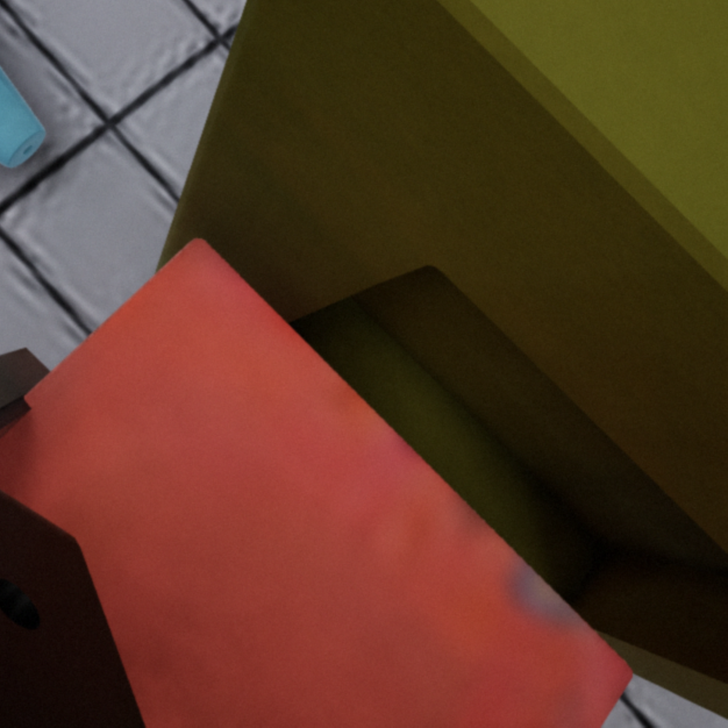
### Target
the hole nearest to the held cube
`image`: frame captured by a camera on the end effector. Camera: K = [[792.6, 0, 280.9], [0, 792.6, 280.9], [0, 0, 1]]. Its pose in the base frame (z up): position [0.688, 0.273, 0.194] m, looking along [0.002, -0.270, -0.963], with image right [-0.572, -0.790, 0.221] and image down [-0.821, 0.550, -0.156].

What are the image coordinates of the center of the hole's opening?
(513, 493)
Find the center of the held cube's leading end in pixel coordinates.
(333, 449)
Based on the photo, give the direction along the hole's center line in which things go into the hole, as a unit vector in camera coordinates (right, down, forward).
[0.67, -0.70, 0.27]
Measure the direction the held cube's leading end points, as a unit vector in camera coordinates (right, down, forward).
[0.67, -0.68, 0.29]
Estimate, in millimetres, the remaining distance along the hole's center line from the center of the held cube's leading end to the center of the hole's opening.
10.5 mm
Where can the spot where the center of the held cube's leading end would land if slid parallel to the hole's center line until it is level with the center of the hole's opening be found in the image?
(378, 398)
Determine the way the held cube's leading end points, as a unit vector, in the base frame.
[0.17, -0.98, -0.03]
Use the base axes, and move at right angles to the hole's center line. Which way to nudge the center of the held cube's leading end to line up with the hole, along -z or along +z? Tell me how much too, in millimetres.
+z, 14.8 mm
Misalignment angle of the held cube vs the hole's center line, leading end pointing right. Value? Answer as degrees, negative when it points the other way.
1
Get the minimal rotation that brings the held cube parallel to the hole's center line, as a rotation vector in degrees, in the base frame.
[-2, 0, 1]
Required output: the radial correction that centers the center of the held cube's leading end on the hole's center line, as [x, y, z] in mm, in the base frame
[-18.8, -3.7, 14.8]
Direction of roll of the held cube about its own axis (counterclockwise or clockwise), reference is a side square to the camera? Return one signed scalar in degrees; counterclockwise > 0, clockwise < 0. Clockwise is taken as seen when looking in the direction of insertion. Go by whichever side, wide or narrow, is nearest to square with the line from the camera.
-14
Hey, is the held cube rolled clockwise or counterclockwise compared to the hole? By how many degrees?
clockwise, 1°
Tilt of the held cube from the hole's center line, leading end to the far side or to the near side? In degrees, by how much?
far side, 2°
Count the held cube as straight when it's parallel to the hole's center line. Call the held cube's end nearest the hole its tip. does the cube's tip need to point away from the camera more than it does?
no
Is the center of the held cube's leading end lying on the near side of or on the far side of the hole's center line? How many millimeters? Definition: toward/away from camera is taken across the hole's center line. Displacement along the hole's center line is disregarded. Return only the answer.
far side, 7.5 mm
